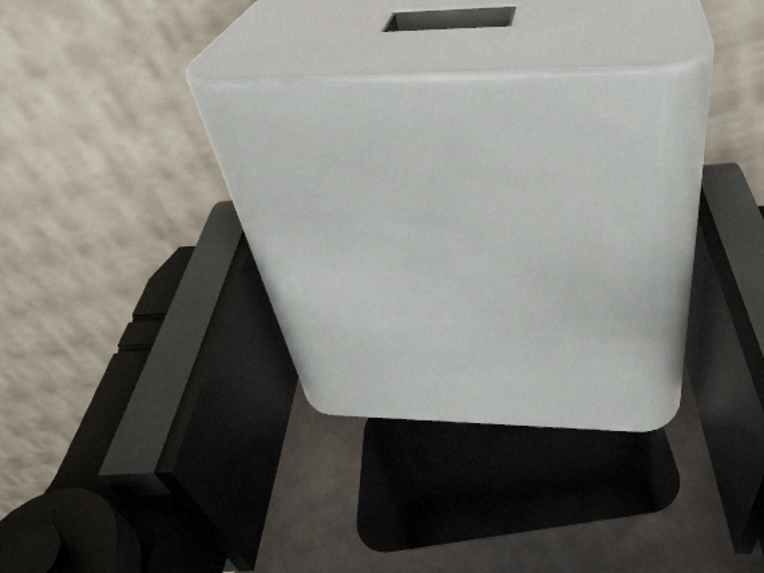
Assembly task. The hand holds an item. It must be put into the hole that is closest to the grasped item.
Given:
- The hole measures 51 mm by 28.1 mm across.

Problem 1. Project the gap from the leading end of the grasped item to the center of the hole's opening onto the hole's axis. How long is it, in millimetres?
11 mm

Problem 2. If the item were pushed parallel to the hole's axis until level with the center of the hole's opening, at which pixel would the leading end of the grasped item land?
[509, 461]

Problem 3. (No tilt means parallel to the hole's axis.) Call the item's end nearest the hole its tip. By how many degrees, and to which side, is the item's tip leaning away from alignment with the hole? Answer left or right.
3 degrees, left

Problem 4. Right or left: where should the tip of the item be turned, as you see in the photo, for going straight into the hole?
right

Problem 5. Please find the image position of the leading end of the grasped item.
[499, 418]

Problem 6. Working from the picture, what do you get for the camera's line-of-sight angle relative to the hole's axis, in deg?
35 degrees

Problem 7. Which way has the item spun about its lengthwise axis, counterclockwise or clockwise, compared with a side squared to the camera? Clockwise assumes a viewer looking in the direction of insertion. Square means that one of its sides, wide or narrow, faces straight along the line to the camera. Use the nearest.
clockwise

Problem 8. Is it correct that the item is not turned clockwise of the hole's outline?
No

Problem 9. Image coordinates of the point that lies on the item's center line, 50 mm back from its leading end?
[462, 142]

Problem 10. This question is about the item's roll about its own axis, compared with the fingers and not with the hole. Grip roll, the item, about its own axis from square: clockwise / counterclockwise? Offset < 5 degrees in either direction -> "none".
clockwise

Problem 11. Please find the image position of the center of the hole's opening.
[510, 450]

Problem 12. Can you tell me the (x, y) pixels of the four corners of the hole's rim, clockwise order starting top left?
[366, 404], [641, 360], [690, 507], [353, 557]

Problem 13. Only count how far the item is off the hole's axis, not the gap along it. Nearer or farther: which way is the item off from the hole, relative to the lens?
Nearer

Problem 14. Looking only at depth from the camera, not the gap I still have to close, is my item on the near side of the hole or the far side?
It's on the near side.
